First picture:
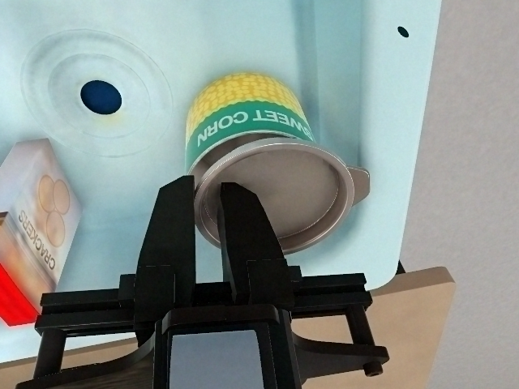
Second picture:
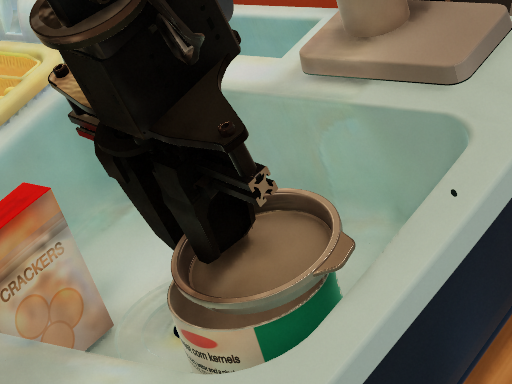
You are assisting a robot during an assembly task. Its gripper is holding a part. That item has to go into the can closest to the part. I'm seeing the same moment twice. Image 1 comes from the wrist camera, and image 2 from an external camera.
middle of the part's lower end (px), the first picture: (271, 192)
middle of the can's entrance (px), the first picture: (257, 193)
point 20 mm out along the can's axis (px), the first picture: (263, 227)
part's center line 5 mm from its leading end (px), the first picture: (273, 201)
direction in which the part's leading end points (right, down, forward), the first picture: [-0.13, -0.69, 0.71]
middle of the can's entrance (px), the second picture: (248, 277)
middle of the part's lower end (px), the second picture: (262, 262)
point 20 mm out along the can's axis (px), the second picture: (233, 231)
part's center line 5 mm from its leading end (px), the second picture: (257, 251)
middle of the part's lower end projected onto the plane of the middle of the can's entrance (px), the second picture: (265, 273)
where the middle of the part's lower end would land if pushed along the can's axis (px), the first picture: (269, 185)

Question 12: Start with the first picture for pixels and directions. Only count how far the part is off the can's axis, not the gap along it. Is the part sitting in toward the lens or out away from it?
in

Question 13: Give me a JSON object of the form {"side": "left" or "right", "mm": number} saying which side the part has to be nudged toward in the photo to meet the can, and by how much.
{"side": "left", "mm": 5.5}

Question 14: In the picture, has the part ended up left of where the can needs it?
No

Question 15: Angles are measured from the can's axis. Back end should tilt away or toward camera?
toward

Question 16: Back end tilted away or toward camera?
away
